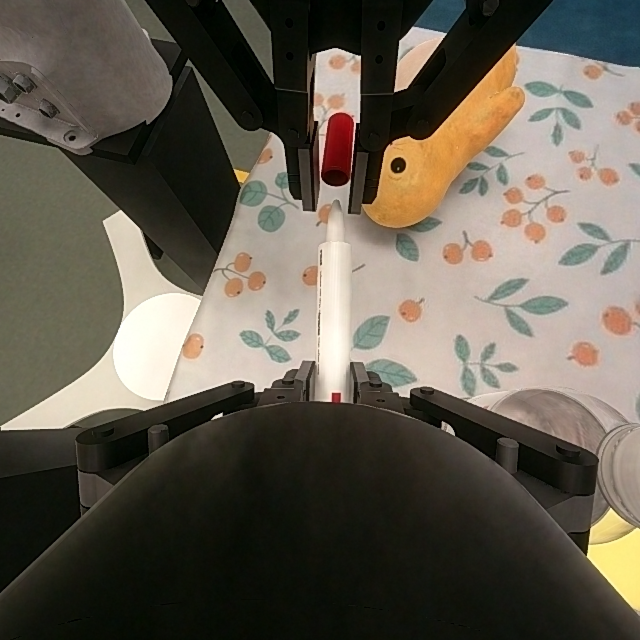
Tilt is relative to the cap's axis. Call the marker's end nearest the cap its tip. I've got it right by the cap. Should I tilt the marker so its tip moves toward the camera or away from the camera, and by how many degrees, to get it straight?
Tip away from the camera, 7°
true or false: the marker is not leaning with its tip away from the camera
true
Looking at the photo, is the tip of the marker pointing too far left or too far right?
It's pointing too far left.
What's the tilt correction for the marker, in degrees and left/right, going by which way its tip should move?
4° right
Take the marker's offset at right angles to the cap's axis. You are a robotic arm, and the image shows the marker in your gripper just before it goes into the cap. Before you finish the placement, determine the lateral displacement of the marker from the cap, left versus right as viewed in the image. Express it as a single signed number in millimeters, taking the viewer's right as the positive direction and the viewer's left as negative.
+1.7 mm
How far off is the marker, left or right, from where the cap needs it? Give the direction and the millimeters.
1.7 mm right
